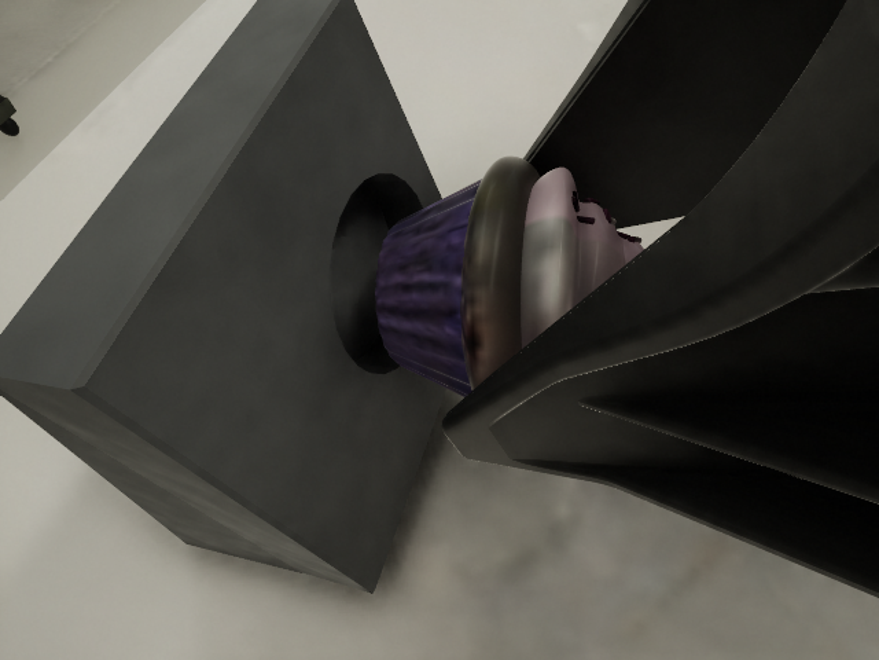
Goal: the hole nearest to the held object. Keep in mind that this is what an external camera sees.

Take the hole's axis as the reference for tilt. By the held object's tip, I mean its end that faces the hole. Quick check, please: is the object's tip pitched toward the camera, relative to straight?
Yes

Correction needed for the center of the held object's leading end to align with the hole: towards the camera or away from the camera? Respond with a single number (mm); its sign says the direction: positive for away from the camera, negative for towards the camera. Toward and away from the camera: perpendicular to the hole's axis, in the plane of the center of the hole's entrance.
-1
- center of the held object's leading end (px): [399, 293]
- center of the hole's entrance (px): [388, 275]
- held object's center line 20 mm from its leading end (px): [494, 293]
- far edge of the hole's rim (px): [434, 278]
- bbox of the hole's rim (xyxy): [329, 173, 434, 374]
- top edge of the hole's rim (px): [393, 174]
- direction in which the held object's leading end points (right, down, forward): [-0.96, -0.01, 0.29]
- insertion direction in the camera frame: [-0.89, -0.08, 0.44]
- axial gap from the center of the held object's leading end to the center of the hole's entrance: 2 mm
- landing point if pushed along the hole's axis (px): [389, 293]
